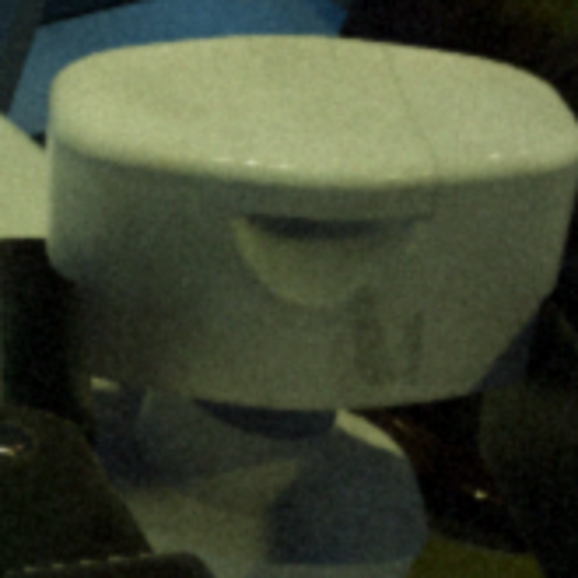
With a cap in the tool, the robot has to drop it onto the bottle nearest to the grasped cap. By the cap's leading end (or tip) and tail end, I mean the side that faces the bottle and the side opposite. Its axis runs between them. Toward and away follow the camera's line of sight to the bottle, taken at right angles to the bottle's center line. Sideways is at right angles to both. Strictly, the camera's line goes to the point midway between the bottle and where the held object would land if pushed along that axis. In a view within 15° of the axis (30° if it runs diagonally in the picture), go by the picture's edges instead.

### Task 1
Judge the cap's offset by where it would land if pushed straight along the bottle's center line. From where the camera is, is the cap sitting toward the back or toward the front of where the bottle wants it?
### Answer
front
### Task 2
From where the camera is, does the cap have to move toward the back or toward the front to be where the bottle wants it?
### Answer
back
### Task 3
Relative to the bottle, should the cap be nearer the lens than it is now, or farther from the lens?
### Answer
Farther
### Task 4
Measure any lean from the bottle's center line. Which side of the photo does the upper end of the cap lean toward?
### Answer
The left.
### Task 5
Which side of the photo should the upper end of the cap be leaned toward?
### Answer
The right.
